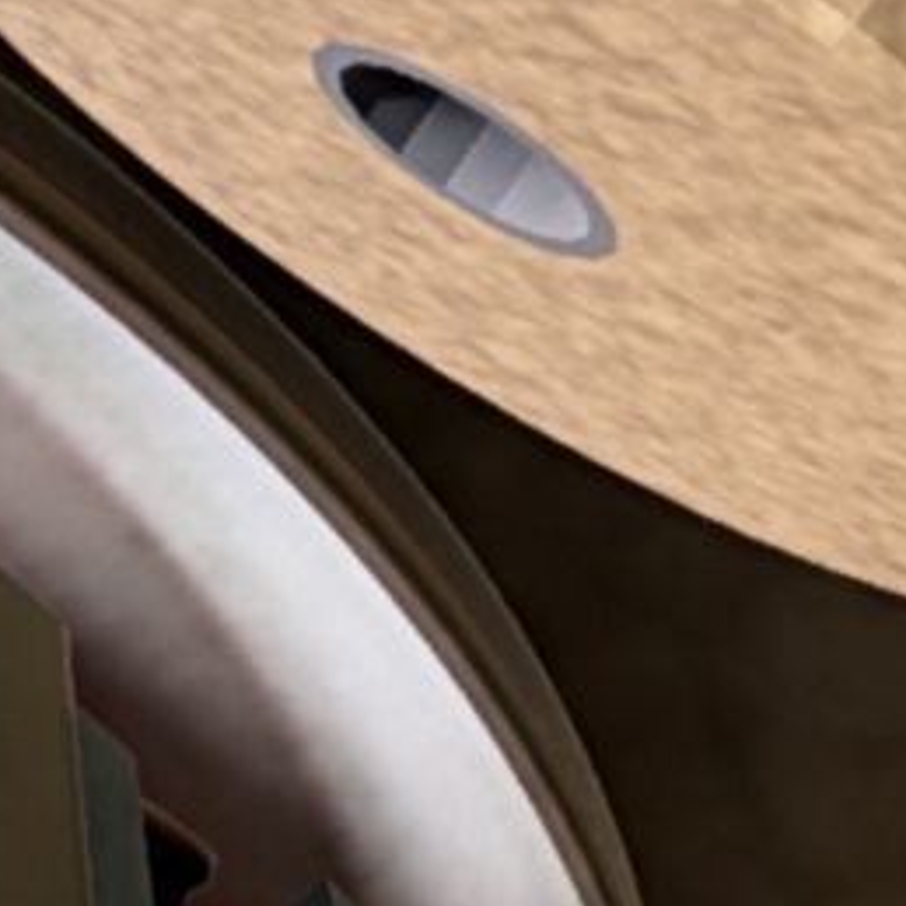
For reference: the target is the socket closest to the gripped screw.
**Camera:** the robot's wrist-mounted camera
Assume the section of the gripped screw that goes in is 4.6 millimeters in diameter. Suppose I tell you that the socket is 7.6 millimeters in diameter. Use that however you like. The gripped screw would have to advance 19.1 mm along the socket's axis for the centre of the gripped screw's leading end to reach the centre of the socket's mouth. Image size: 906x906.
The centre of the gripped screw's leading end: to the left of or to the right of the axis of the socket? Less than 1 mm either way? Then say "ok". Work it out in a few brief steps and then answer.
Leading end at (148, 807), socket at (462, 152)
Gap along the axis ≈ 19.1 mm
Pushed straight in, it lands at (572, 190)
Its miss has a component of 111.7 px right
Scale that way ≈ 39.12 px/mm
Offset = 111.7 / 39.12 = 2.9 mm
Final answer: Right

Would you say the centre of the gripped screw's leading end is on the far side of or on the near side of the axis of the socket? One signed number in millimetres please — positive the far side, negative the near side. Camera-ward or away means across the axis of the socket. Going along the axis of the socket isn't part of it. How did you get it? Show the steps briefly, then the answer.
Leading end at (148, 807), socket at (462, 152)
Gap along the axis ≈ 19.1 mm
Pushed straight in, it lands at (572, 190)
Its miss has a component of 28.1 px to the near side
Scale that way ≈ 11.2 px/mm
Offset = 28.1 / 11.2 = 2.5 mm
Final answer: -2.5

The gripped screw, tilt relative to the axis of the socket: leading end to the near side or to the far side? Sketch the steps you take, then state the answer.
If it were straight, the gripped screw would be seen about 84° from end-on
It's seen about 86° from end-on
Its rear end leans 86 - 84 = 2° to the far side, so its leading end points to the near side
Final answer: Near side

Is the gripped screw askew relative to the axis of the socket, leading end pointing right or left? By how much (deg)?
Right, 2°
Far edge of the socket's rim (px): (441, 187)
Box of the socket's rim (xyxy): [339, 62, 588, 241]
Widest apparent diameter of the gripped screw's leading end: 189 px
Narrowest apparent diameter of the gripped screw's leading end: 12 px
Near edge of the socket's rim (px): (486, 115)
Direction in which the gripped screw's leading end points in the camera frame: [0.59, -0.81, 0.03]
